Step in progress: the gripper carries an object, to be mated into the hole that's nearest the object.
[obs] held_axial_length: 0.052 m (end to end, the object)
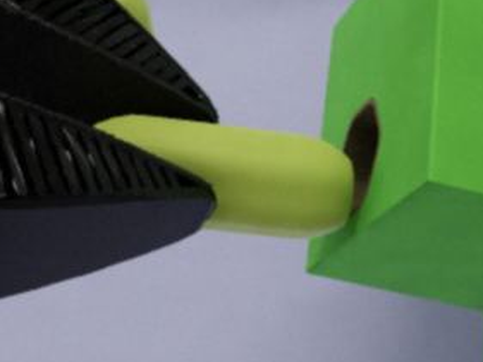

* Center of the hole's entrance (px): [357, 159]
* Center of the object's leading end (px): [347, 192]
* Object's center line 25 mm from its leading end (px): [222, 178]
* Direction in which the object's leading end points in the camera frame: [0.99, 0.13, 0.10]
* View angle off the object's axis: 78°
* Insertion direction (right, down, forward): [0.96, 0.24, 0.17]
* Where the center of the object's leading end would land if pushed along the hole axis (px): [354, 194]
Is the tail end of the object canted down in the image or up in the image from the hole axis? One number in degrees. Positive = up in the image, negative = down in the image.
-6
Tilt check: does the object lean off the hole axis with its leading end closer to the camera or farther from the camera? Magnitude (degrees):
Closer, 5°
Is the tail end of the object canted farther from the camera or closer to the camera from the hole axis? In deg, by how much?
Farther, 5°
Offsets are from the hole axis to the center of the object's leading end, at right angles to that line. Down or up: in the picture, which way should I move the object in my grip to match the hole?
up
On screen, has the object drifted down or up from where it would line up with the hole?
Down
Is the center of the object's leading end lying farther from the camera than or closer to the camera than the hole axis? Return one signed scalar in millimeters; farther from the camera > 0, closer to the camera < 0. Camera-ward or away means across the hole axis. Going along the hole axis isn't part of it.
-3.6
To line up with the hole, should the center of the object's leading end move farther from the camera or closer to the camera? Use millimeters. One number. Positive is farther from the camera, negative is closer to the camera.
3.6
